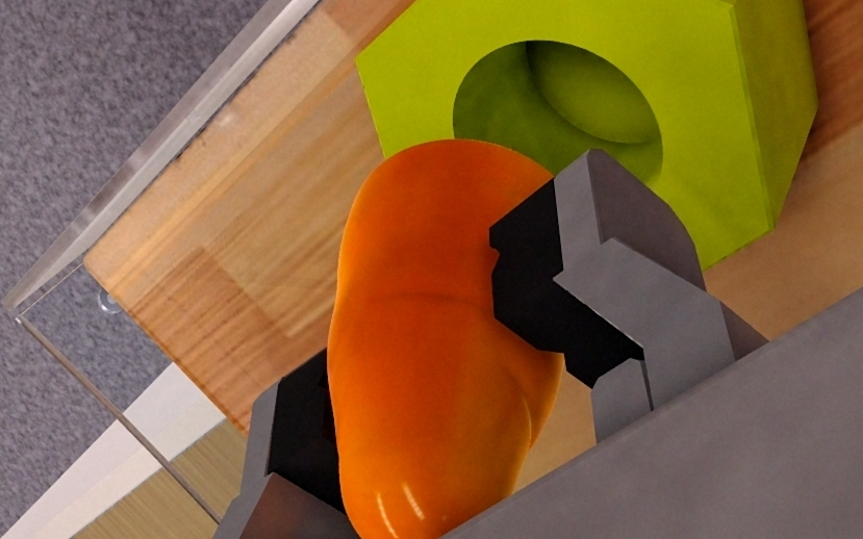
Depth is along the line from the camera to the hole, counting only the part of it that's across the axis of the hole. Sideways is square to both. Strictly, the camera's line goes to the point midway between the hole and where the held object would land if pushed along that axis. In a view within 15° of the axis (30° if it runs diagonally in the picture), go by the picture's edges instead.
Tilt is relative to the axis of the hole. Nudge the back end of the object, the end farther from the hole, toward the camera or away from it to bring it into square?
Away from it
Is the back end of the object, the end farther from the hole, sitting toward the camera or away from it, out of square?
Toward the camera
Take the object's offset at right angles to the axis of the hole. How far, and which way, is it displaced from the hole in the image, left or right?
1.0 mm left
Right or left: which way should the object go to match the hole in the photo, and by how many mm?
Right, 1.0 mm
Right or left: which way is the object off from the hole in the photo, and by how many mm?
Left, 1.0 mm
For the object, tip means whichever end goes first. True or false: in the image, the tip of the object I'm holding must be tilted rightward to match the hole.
True
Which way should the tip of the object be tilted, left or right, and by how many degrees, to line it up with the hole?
Right, 11 degrees
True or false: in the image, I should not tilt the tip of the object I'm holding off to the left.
True
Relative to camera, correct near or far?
Near
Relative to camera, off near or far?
Far
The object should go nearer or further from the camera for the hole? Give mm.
Nearer, 1.9 mm.
